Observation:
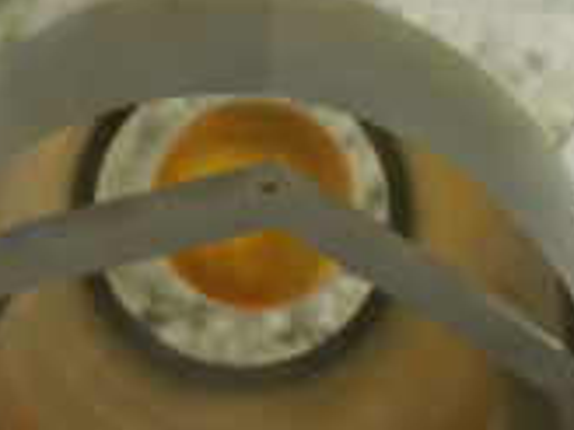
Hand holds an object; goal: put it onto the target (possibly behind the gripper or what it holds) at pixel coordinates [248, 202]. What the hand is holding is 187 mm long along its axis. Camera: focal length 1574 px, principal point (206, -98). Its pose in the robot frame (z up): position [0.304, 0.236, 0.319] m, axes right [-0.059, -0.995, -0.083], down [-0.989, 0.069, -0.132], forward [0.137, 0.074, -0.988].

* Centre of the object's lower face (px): (241, 214)
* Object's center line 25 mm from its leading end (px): (240, 228)
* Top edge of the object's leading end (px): (241, 44)
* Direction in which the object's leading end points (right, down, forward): [0.03, 0.12, 0.99]
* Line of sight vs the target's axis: 5°

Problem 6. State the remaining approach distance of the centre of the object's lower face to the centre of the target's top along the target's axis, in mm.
Unclear from nearly end-on: about 4 to 31 mm. A look from the side would settle it.
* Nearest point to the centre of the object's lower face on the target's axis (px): (241, 209)
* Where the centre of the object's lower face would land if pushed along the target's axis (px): (248, 206)

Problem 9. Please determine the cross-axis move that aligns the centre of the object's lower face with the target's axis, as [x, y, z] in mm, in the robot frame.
[0.6, 0.0, 0.0]

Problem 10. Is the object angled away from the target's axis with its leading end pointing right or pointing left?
Left

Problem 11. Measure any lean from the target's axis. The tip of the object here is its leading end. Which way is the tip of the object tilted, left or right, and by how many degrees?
Left, 3 degrees

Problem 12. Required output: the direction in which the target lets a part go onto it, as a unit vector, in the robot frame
[0.00, 0.00, -1.00]

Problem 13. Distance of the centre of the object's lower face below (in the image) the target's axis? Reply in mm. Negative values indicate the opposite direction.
0.6

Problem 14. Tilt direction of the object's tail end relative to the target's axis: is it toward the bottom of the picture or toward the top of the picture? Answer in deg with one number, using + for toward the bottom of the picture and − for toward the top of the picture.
1
